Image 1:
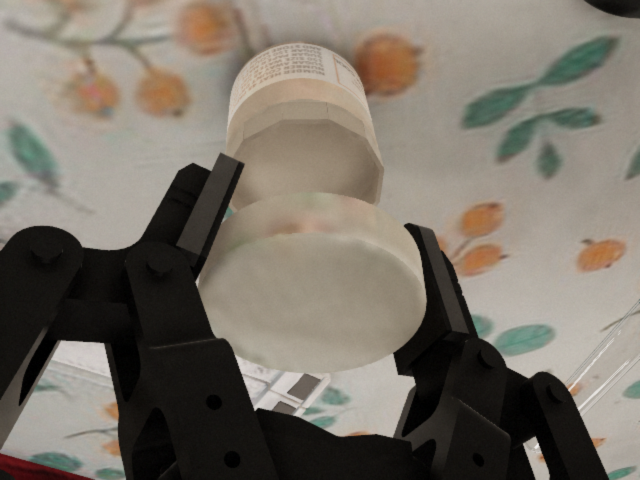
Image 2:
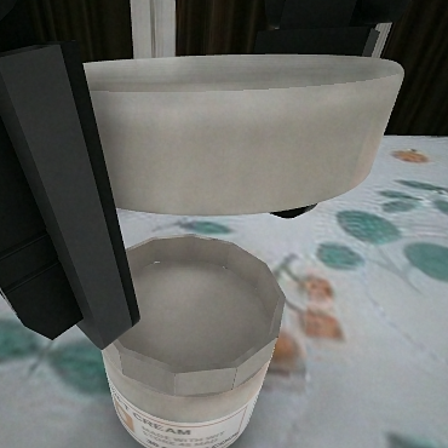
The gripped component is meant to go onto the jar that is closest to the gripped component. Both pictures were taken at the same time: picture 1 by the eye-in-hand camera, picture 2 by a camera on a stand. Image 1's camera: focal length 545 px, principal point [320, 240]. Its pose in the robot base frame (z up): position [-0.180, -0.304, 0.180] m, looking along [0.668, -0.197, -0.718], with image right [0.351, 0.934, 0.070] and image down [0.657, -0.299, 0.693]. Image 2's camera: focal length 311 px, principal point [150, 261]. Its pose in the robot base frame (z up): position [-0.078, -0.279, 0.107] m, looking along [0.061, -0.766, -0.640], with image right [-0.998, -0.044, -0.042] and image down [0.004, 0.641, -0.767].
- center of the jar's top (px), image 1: [304, 187]
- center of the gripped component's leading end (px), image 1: [312, 274]
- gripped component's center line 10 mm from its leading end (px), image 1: [311, 305]
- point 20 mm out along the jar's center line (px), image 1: [308, 232]
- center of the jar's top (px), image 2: [185, 287]
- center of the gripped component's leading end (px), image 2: [195, 147]
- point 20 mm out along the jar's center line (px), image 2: [188, 221]
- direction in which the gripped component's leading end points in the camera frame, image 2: [0.03, 0.81, 0.58]
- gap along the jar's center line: 36 mm
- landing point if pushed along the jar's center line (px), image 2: [188, 288]
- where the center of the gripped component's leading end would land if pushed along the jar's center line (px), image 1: [305, 185]

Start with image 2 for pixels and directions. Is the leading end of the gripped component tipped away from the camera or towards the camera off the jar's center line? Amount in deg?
towards, 4°

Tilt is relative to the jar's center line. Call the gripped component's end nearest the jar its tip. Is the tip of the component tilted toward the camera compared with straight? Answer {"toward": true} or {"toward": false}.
{"toward": true}
